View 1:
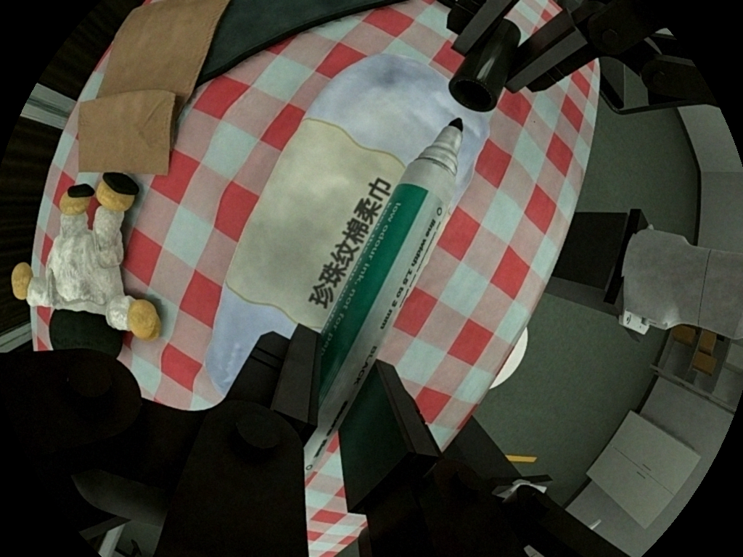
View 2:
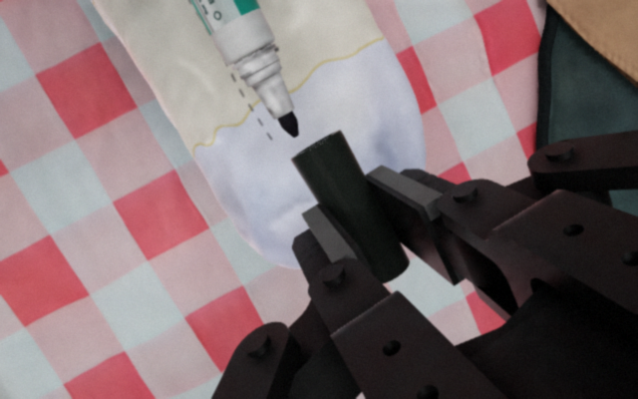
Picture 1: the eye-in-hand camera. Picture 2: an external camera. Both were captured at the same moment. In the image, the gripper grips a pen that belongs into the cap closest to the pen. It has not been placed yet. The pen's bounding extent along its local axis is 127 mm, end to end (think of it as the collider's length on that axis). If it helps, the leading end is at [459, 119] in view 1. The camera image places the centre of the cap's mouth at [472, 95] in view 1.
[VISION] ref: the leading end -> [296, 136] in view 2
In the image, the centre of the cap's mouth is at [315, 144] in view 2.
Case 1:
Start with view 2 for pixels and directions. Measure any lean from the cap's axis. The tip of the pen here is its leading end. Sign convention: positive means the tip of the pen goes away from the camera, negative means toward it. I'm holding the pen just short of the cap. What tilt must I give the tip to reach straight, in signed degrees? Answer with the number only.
-9.7
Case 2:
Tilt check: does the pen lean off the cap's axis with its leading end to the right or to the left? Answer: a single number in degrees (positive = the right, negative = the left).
-2.5
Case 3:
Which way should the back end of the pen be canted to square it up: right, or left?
It should be canted left.
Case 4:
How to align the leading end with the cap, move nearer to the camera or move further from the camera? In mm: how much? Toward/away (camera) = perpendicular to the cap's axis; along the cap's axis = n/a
9.2 mm nearer
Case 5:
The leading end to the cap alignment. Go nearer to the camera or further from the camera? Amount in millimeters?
9.2 mm nearer
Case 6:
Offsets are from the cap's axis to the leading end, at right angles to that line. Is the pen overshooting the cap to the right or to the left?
left
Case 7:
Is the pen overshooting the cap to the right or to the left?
left
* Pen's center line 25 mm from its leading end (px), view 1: [433, 172]
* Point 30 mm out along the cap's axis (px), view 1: [434, 168]
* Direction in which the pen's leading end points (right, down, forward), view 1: [0.45, -0.89, 0.09]
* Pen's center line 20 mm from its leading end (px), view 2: [263, 74]
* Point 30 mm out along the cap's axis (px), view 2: [258, 47]
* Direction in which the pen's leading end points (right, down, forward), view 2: [0.45, 0.83, 0.31]
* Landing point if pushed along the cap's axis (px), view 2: [303, 149]
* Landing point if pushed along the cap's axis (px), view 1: [464, 110]
